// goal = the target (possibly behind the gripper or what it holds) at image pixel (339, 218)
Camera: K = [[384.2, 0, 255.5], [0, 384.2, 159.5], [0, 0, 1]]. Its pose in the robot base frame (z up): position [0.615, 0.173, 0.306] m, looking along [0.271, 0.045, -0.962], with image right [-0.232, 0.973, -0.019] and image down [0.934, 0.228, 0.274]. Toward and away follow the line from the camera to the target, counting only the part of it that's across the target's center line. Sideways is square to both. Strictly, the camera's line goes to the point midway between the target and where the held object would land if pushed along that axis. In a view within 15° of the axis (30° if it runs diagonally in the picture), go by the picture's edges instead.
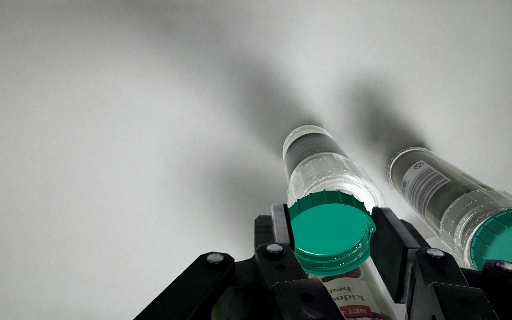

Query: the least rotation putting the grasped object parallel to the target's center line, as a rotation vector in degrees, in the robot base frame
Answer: [4, -15, 0]
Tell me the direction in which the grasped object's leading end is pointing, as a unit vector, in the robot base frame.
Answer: [-0.25, -0.06, -0.97]
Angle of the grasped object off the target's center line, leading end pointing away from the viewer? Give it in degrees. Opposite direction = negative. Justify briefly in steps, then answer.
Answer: Leading end at [325, 223]
10 mm back along its center line: [328, 239]
If it were straight, that would be at [328, 233]
The difference has a component of 5.1 px away from the viewer
At about 2.14 px/mm, that's 5.1 / 2.14 = 2.4 mm
Its rear end leans asin(2.4 / 10) = 14° that way, so its leading end points toward the viewer
So: -14
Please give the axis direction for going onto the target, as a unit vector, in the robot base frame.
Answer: [0.00, 0.00, -1.00]
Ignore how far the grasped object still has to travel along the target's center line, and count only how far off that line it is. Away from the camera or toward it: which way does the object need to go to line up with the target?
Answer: away
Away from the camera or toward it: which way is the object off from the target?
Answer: toward
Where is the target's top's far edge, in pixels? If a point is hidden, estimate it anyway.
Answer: [352, 250]
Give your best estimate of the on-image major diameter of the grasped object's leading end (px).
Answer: 89 px
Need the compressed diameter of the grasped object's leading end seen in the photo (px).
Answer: 67 px
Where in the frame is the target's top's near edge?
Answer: [325, 183]
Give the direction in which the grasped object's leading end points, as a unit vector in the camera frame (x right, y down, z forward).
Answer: [0.02, -0.52, 0.86]
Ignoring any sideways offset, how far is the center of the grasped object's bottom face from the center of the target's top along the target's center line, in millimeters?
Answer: 13.0 mm
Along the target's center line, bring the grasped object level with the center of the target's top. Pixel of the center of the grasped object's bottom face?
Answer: [321, 211]
